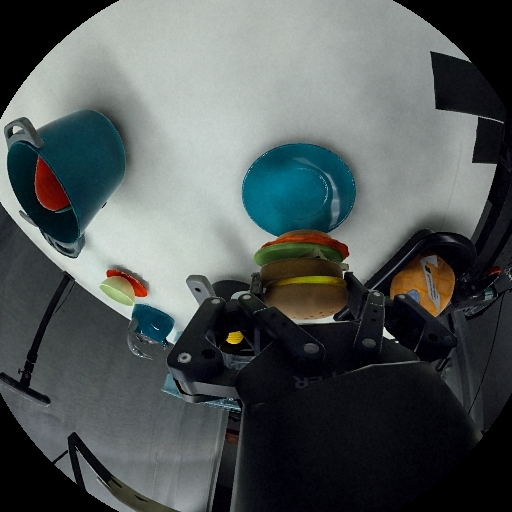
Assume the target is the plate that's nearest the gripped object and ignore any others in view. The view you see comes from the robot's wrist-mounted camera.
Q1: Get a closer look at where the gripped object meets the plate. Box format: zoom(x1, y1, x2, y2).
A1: zoom(200, 110, 460, 370)
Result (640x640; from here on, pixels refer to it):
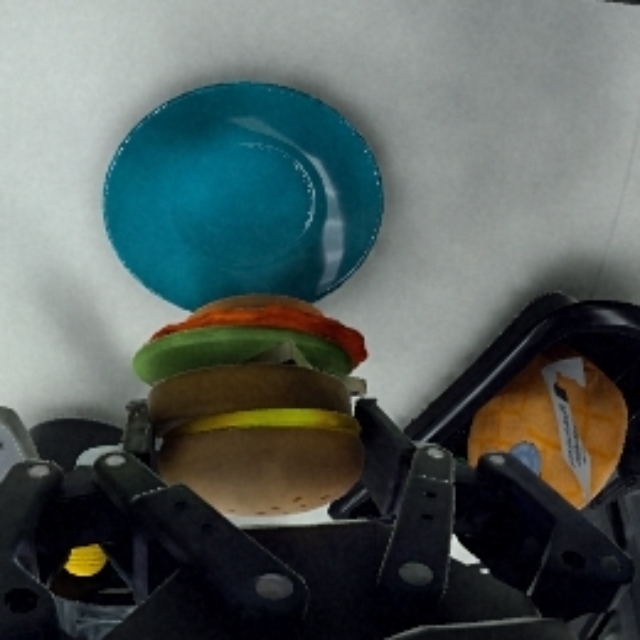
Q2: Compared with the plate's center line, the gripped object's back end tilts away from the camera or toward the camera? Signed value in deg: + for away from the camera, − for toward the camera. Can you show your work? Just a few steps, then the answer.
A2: If it were straight, the gripped object would be seen about 46° from end-on
It's seen about 66° from end-on
Its back end leans 66 - 46 = 20° away from the camera, so its leading end points toward the camera
=> 20
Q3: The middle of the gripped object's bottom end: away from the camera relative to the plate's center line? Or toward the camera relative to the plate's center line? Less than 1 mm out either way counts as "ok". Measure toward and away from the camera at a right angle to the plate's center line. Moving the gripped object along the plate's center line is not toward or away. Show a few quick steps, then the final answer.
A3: Leading end at (254, 323), plate at (244, 219)
Gap along the axis ≈ 21.7 mm
Pushed straight in, it lands at (251, 283)
Its miss has a component of 63.5 px away from the camera
Scale that way ≈ 2.15 px/mm
Offset = 63.5 / 2.15 = 29.5 mm
=> Away
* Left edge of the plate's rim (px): (112, 233)
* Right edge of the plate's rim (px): (376, 212)
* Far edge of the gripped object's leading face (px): (256, 348)
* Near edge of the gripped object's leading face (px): (252, 291)
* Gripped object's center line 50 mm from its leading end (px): (259, 465)
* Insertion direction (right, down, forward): [0.11, -0.77, 0.63]
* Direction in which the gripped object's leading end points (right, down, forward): [0.03, -0.94, 0.34]
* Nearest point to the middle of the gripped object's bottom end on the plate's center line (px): (247, 258)
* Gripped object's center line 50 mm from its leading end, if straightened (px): (260, 447)
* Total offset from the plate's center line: 29.5 mm
